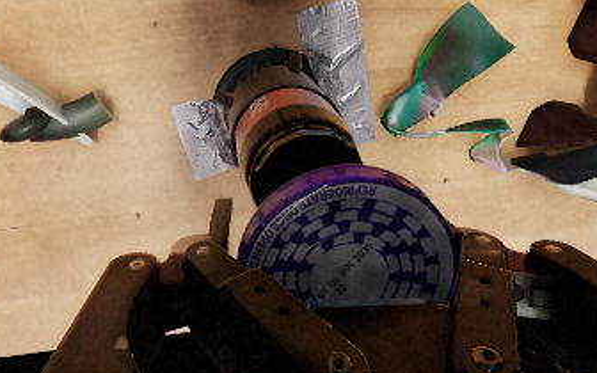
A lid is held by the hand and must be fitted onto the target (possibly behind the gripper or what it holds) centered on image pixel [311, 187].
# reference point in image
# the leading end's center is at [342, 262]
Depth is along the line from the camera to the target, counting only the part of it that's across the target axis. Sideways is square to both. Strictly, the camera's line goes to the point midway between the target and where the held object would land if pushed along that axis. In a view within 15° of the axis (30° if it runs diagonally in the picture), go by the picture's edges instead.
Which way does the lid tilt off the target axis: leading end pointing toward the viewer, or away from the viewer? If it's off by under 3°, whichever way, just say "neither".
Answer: away
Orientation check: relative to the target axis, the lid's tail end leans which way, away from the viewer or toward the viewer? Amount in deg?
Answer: 6.3° toward
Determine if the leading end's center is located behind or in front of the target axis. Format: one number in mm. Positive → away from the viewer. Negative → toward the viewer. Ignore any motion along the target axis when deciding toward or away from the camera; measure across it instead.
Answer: -15.9
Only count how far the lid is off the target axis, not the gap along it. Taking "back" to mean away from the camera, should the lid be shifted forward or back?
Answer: back
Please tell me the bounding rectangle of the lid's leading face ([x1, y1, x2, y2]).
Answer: [236, 163, 445, 348]
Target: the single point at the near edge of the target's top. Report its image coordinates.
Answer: [289, 139]
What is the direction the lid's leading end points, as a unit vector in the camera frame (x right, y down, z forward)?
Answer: [-0.06, -0.27, 0.96]
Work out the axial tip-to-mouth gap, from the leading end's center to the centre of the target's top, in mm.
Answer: 74.3
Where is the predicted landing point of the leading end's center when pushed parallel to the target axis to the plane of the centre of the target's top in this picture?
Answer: [298, 163]
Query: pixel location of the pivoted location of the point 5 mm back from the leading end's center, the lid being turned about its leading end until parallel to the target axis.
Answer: [346, 273]
